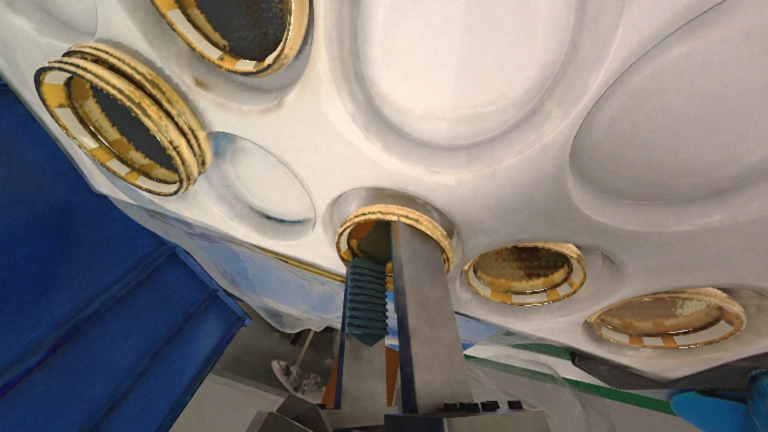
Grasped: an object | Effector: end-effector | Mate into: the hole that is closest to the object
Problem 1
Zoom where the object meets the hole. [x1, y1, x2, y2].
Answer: [250, 70, 540, 360]
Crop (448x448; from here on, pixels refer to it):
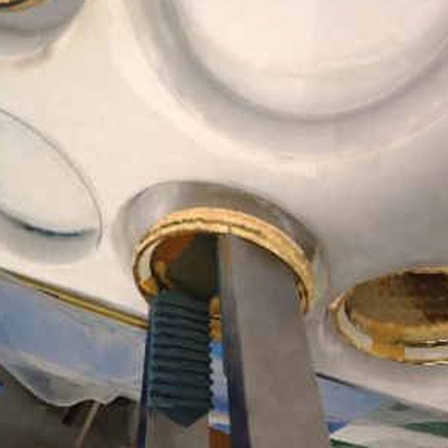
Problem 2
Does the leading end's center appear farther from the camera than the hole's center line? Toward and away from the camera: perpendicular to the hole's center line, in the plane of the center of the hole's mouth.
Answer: no
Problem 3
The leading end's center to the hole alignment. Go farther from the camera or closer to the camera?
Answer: farther
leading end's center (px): [222, 272]
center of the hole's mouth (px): [213, 267]
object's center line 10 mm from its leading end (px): [217, 293]
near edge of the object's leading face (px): [242, 209]
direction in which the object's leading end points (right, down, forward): [0.23, -0.66, 0.71]
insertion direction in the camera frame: [0.25, -0.66, 0.71]
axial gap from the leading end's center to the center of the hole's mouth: 3.8 mm
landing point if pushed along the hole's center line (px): [225, 264]
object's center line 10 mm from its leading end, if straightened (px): [217, 293]
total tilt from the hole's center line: 1°
